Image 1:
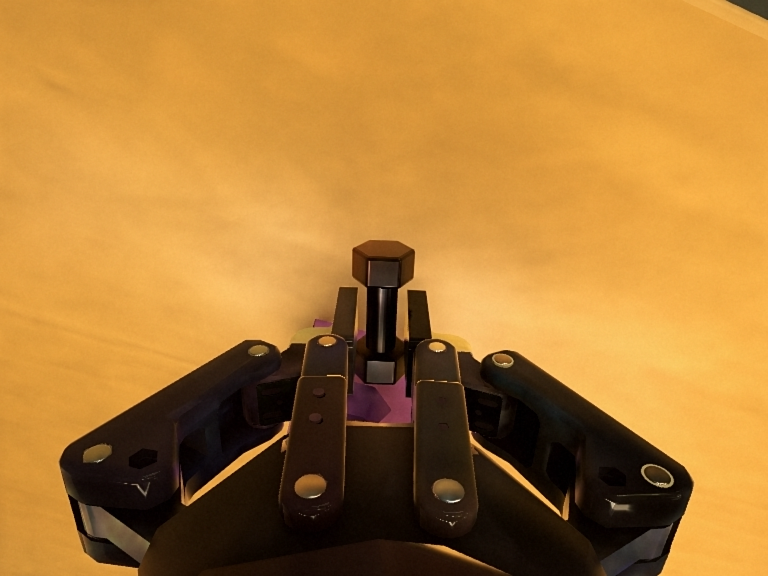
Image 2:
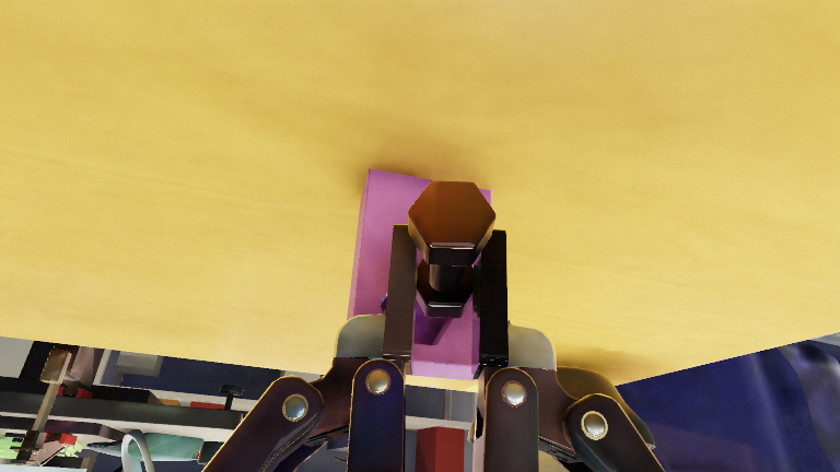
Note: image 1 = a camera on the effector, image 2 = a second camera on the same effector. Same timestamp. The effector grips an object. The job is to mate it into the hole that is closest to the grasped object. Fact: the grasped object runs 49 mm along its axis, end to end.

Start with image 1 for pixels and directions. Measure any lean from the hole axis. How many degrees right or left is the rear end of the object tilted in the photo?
15° left.

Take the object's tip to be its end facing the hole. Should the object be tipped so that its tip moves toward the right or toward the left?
Its tip should move toward the left.

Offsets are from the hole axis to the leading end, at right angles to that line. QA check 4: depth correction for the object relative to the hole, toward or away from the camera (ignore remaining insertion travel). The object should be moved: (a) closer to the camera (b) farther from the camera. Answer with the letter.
a

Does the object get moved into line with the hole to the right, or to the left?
left
